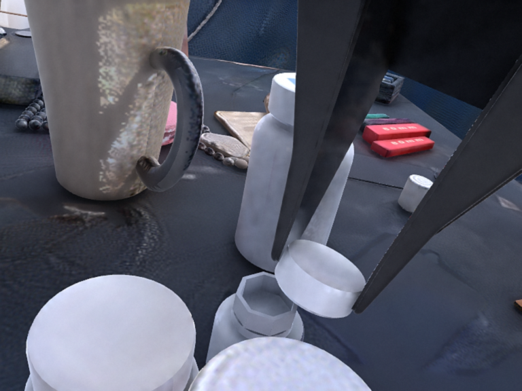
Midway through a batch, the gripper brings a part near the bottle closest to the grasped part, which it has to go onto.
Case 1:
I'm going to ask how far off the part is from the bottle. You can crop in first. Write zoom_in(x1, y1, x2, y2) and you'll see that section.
zoom_in(210, 161, 440, 391)
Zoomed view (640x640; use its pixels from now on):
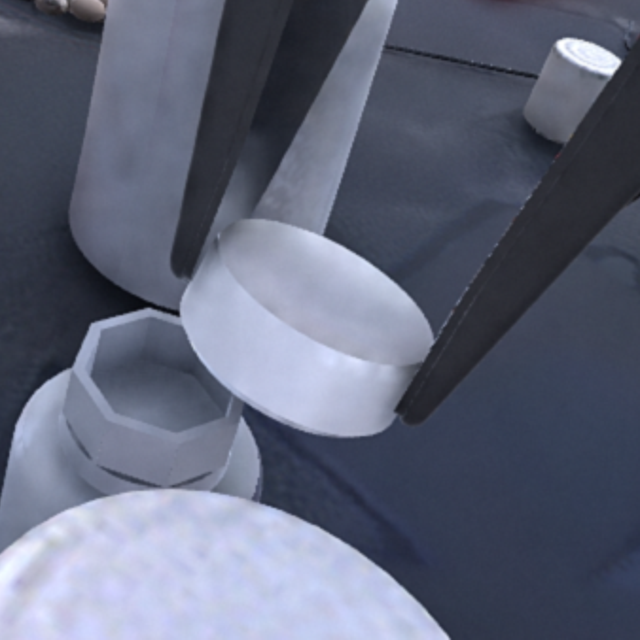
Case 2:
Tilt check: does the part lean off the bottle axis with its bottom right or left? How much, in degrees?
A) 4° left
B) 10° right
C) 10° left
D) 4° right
C
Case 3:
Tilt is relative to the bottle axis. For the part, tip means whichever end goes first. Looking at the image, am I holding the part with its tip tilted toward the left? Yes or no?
Yes
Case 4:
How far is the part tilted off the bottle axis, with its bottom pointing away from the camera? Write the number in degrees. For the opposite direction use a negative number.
-12
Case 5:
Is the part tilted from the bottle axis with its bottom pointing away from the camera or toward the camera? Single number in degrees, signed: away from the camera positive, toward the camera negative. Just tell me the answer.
-12
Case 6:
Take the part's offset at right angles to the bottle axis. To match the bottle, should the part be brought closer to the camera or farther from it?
Farther
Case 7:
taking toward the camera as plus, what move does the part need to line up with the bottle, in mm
-1.0 mm
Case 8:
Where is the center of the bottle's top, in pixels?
(162, 371)
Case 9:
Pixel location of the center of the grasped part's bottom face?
(282, 362)
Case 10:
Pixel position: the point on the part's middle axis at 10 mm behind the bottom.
(322, 292)
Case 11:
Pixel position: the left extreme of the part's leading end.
(176, 308)
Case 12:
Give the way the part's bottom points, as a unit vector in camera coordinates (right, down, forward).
[-0.39, 0.86, 0.33]
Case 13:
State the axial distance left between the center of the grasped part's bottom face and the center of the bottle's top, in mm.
8.2 mm
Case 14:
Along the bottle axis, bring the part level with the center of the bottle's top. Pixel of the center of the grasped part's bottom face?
(265, 412)
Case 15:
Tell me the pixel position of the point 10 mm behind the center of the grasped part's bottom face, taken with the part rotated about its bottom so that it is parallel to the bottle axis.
(305, 296)
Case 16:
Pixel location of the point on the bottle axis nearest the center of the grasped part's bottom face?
(176, 320)
